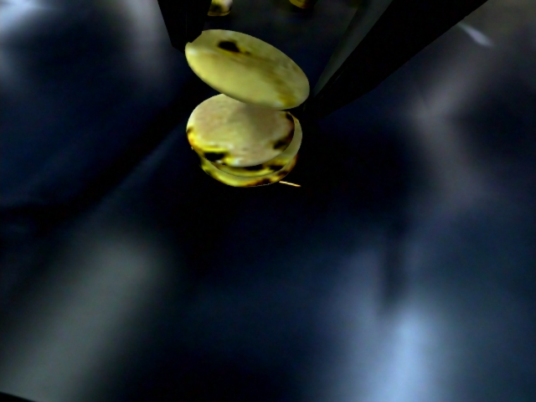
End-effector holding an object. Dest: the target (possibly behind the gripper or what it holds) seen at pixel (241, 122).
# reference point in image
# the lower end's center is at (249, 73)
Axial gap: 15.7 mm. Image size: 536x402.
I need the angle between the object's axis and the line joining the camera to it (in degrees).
65 deg
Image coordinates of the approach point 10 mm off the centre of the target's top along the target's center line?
(240, 94)
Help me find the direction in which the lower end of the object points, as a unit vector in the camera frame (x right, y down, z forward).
[-0.33, 0.58, 0.74]
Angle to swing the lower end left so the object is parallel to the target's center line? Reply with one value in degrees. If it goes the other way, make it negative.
-16
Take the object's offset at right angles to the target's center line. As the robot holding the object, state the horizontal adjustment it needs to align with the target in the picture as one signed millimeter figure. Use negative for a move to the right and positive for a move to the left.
+3 mm
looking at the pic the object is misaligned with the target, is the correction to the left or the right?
to the left
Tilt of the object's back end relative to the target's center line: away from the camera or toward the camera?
Away
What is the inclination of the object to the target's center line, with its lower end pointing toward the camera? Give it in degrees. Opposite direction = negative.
5
